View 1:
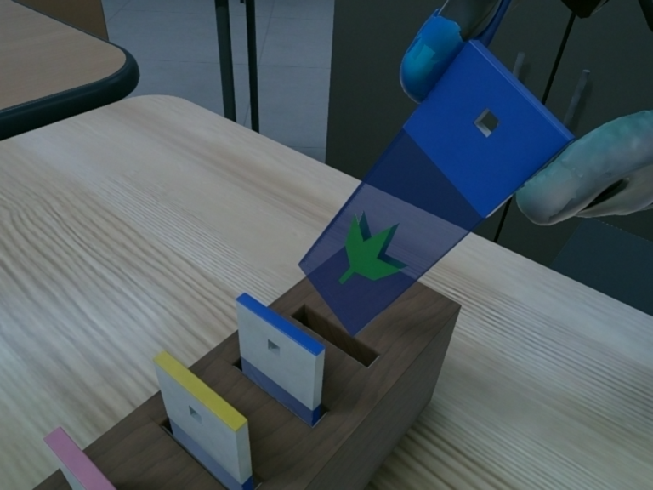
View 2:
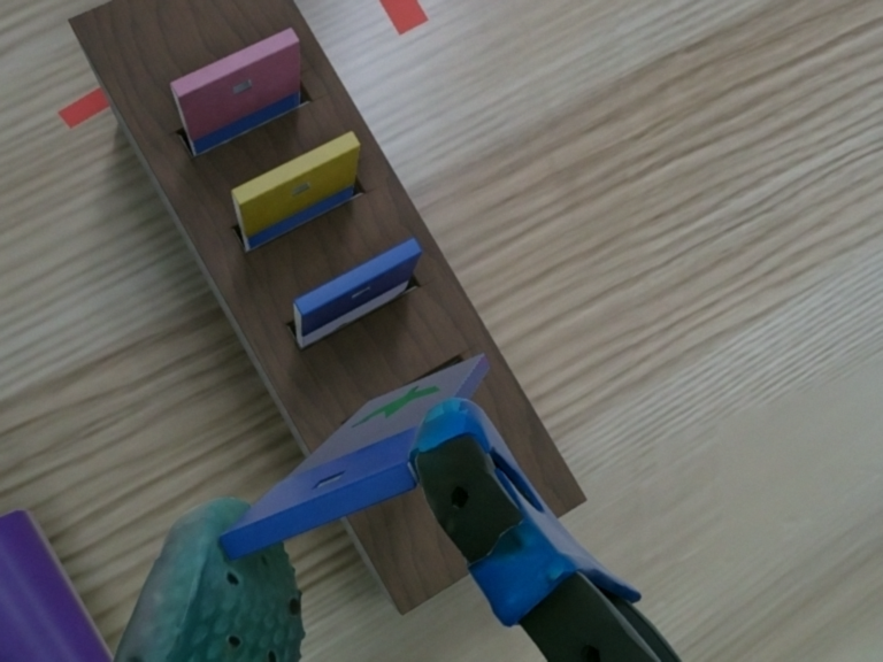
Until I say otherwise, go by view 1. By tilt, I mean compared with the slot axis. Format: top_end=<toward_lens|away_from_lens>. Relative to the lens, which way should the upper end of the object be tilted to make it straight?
top_end=away_from_lens
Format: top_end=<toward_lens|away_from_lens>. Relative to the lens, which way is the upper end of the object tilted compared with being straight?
top_end=toward_lens
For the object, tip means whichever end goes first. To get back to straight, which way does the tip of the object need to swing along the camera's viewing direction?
Toward the camera
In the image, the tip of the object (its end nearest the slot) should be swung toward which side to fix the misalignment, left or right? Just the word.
right
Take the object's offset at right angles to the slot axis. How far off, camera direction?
1.4 mm too far from the camera.
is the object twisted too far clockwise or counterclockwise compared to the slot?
clockwise
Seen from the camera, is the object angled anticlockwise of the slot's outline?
No
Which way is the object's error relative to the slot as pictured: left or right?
Left
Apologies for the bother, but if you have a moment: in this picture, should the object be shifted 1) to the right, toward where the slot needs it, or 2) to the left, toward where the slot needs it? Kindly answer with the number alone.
1
